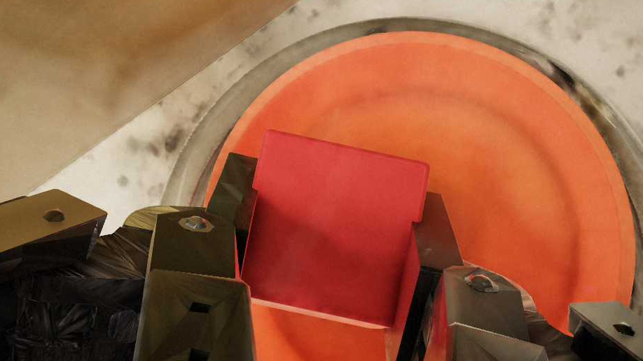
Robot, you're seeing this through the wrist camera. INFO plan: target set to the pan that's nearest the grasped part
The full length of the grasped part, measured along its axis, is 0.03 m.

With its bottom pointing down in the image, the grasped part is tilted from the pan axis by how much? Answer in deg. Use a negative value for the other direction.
3
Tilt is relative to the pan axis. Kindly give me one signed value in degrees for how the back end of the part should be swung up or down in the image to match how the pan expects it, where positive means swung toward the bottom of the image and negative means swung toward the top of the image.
+3°
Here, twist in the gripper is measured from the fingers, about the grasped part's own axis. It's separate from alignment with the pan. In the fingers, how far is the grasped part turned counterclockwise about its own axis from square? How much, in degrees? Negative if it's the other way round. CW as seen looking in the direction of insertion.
0
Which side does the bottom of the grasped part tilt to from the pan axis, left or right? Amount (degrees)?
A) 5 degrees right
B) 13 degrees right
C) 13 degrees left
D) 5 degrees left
C
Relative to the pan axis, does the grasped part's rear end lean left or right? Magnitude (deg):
13 degrees right
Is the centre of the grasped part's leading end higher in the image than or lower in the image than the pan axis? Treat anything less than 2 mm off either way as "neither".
neither
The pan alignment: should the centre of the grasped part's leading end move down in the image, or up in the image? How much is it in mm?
1.1 mm up
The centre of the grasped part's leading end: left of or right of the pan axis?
Left
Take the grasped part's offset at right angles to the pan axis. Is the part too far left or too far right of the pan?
left
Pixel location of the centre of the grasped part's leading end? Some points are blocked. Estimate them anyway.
(316, 243)
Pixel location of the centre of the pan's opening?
(406, 238)
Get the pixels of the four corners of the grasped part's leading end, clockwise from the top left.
(260, 160), (399, 190), (374, 329), (230, 298)
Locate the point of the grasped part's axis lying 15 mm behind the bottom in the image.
(324, 235)
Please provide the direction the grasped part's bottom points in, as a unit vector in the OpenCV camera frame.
[-0.05, 0.20, 0.98]
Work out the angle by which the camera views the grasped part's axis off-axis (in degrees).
8
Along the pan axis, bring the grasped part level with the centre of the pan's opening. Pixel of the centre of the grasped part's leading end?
(320, 244)
